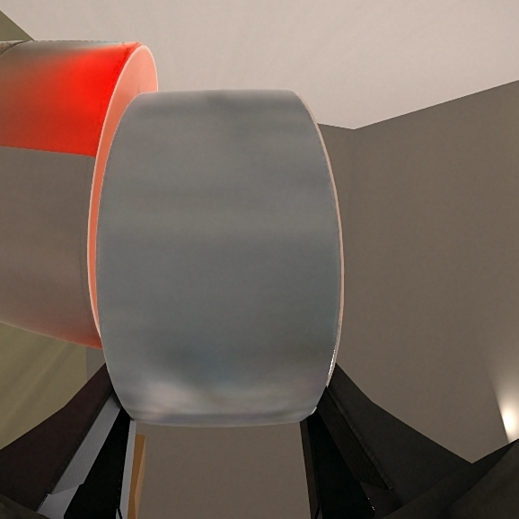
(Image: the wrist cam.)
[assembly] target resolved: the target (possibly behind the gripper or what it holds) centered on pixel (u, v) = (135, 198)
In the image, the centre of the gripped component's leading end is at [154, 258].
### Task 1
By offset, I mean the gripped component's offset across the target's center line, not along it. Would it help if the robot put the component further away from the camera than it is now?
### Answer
Yes
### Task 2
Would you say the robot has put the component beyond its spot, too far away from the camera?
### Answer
No
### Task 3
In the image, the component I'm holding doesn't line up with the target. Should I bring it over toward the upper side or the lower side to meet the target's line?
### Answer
upper
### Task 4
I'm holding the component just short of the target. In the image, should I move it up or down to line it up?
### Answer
up
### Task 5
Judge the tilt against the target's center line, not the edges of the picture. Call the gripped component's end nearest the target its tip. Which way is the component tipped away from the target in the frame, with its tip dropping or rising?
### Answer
dropping
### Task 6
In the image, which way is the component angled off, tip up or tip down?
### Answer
Tip down
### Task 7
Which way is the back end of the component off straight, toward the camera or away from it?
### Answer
Toward the camera, by 5°.
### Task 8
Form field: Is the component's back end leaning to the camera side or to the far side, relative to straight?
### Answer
The back end leans 5° to the camera side.
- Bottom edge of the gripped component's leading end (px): [159, 401]
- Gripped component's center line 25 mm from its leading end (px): [216, 258]
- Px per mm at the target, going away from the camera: 0.4
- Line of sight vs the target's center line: 80°
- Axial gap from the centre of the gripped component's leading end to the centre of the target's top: 11.8 mm
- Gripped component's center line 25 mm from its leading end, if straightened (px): [216, 264]
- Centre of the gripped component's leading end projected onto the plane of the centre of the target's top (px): [125, 254]
